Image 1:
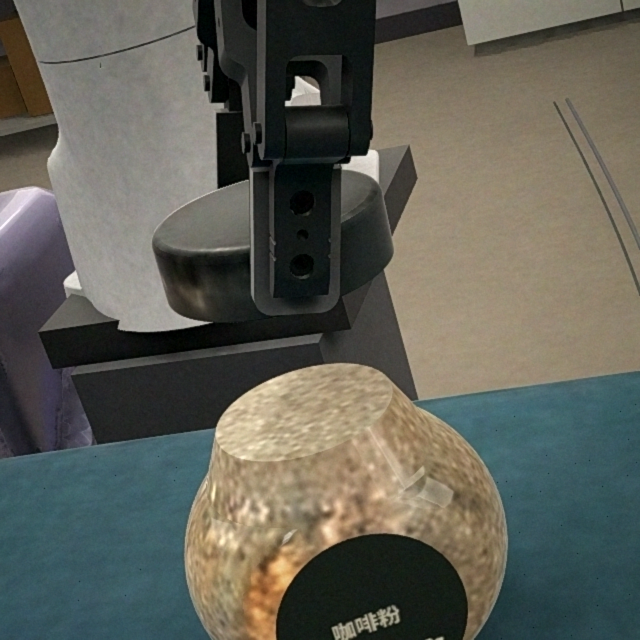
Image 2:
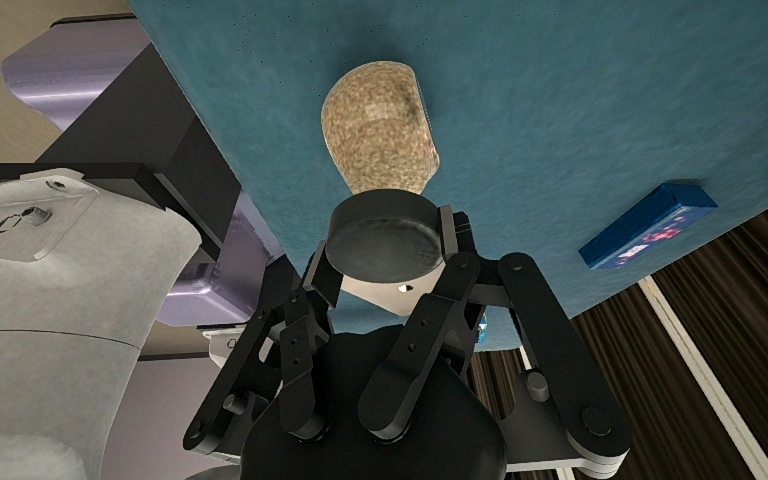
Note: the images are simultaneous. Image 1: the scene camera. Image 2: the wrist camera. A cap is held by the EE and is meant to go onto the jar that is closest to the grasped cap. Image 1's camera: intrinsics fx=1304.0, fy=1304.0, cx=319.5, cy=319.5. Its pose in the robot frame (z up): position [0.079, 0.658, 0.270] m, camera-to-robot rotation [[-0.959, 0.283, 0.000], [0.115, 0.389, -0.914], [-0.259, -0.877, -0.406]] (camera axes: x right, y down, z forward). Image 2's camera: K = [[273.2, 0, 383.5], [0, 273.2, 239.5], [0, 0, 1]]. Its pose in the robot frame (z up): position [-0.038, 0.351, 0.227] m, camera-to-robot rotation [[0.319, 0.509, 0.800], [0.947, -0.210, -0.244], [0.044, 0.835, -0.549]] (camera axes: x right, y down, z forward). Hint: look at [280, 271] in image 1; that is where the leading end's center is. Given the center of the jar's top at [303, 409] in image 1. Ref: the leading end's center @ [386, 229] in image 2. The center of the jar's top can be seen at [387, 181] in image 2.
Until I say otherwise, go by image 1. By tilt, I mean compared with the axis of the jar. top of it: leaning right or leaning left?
right

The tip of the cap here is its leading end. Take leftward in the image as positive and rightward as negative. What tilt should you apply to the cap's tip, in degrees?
-3°

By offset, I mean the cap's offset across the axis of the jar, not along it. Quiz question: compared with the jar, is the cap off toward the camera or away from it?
Away from it

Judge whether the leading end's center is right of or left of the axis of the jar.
right

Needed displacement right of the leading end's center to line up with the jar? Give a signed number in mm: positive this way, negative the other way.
-5.3

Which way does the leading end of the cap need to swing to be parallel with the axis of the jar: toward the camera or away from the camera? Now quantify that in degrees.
away, 1 deg

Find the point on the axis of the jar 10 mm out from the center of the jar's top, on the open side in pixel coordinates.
[294, 380]

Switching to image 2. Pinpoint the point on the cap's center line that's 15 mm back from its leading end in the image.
[386, 251]

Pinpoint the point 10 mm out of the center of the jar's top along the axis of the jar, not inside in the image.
[388, 192]

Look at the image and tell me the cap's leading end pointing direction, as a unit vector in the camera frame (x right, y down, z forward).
[-0.01, -0.81, 0.58]

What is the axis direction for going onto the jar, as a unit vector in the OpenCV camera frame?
[-0.04, -0.83, 0.55]

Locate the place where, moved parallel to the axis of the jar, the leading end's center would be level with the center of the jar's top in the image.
[382, 176]

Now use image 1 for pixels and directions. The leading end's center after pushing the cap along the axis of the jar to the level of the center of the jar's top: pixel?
[320, 402]

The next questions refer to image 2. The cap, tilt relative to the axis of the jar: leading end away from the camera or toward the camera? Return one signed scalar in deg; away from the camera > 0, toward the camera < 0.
+2

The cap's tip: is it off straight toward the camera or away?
Away, by 2°.
